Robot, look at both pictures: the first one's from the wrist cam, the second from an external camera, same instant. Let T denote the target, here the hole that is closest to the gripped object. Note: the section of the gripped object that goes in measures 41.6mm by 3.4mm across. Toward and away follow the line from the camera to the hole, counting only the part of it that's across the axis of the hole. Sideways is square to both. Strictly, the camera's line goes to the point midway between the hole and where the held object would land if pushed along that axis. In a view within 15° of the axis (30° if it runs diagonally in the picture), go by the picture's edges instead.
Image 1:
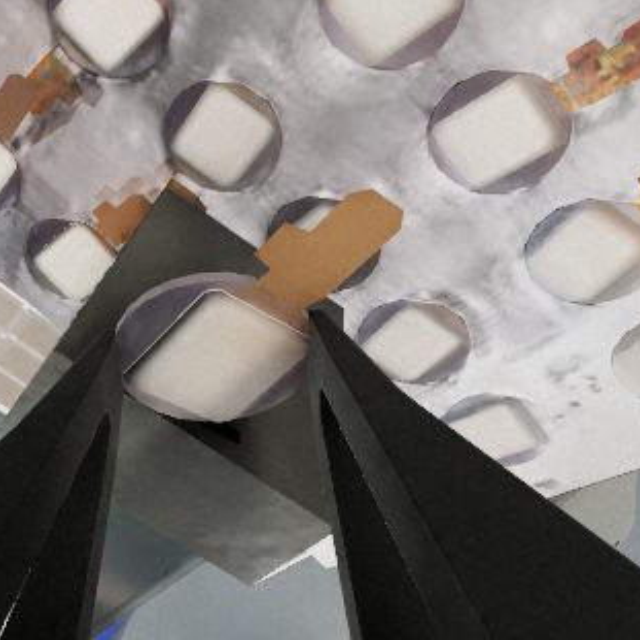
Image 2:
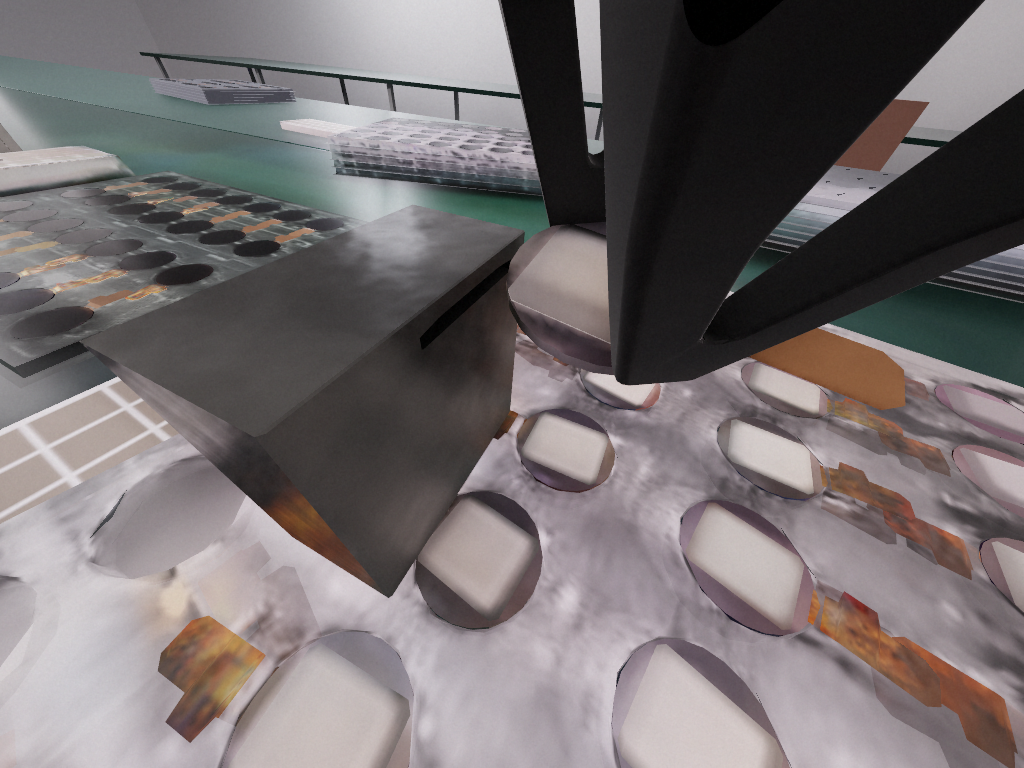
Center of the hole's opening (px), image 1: (170, 396)
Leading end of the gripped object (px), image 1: (160, 408)
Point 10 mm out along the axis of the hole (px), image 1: (190, 374)
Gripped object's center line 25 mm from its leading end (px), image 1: (226, 343)
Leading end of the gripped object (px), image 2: (518, 253)
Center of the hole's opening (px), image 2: (473, 295)
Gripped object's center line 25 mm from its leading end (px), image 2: (630, 290)
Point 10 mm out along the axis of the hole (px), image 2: (511, 307)
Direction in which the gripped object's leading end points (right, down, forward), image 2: [-0.88, -0.40, 0.26]
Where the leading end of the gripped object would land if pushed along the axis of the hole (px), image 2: (481, 243)
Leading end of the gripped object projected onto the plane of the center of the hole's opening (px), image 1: (141, 428)
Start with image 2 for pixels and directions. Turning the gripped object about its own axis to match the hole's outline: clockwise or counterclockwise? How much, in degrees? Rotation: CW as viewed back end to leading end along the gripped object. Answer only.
14° clockwise
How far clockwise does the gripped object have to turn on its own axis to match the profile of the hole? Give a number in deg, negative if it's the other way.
+14
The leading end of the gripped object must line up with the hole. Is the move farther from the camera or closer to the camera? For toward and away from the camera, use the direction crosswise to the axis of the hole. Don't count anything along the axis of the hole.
Farther
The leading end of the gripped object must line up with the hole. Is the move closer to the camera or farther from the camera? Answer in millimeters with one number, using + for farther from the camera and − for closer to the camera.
+2.2
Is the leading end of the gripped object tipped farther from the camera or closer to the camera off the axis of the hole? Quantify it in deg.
1° farther
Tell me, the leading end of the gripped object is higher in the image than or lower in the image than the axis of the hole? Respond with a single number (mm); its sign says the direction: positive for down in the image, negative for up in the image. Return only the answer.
-11.6
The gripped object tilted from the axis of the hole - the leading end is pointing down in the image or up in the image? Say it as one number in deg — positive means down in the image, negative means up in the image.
-4
